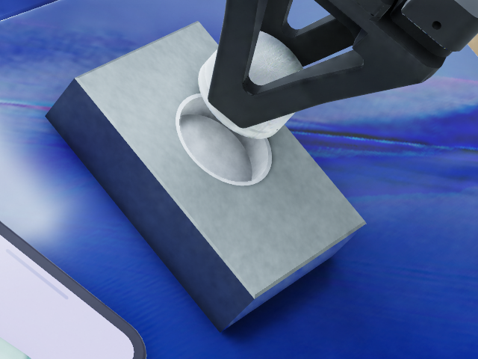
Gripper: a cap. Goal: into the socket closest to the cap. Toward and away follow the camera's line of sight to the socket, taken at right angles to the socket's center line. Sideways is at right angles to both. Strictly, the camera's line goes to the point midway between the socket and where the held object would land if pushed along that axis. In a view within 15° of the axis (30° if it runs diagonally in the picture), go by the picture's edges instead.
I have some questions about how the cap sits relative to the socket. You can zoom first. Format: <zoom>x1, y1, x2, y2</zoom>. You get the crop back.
<zoom>120, 0, 340, 220</zoom>
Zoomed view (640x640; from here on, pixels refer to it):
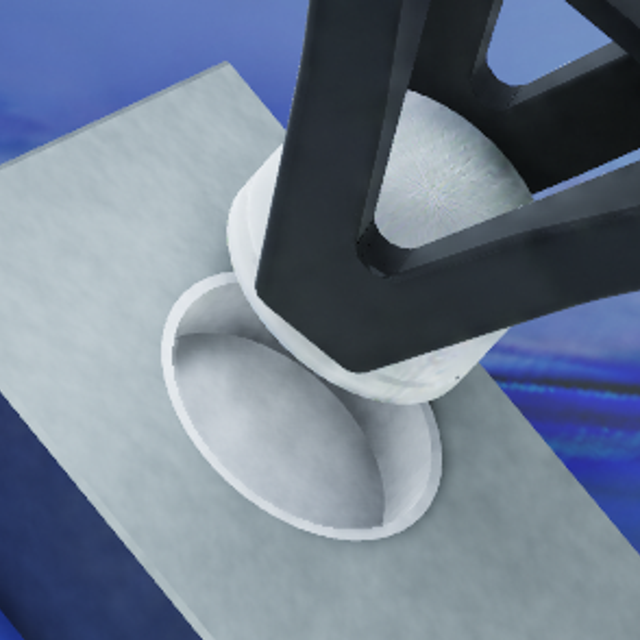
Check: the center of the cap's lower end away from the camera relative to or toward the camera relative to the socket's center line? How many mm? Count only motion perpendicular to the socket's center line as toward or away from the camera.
Away, 14.0 mm
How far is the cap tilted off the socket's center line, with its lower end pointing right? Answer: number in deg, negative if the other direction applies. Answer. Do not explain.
-1
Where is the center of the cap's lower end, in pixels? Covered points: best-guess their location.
[350, 284]
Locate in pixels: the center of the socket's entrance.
[303, 403]
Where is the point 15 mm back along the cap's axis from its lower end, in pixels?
[428, 201]
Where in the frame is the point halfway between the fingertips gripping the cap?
[358, 255]
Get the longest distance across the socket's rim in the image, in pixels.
300 px
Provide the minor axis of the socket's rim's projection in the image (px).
195 px
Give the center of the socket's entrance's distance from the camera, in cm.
56.1 cm
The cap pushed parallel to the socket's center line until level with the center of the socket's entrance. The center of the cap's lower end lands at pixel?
[327, 310]
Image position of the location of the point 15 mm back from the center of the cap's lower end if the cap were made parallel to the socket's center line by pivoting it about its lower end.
[424, 201]
